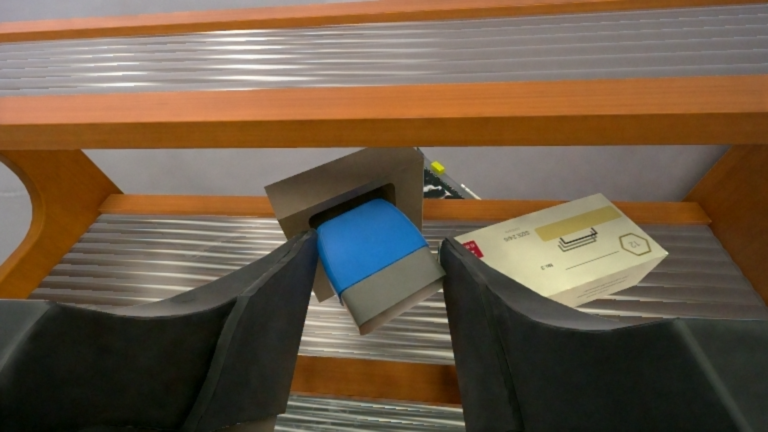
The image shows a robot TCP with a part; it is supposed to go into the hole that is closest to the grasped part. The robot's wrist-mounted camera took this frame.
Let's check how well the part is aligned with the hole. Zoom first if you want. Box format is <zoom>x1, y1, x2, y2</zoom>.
<zoom>240, 140, 420, 320</zoom>
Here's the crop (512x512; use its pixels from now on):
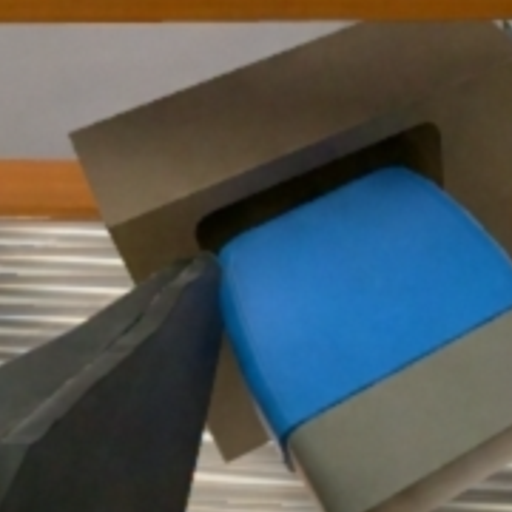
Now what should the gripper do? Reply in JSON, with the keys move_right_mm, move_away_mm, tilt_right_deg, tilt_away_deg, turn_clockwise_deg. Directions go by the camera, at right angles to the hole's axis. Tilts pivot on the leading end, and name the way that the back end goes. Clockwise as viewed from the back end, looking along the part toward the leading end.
{"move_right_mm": 3.9, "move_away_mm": 0.1, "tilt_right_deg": 0, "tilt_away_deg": -9, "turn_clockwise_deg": 0}
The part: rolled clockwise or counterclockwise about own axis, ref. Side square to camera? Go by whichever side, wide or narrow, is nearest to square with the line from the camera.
Clockwise
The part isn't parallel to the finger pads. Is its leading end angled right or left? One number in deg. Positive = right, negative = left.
-32
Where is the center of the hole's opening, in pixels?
(328, 208)
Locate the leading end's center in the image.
(313, 226)
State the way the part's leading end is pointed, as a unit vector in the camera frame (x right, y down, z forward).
[-0.51, -0.72, 0.48]
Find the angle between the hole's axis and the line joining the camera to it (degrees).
49°
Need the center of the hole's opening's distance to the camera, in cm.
16.3 cm
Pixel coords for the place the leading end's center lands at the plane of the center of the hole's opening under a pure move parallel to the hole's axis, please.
(309, 219)
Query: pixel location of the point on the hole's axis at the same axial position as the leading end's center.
(332, 214)
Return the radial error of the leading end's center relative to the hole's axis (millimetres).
3.9 mm
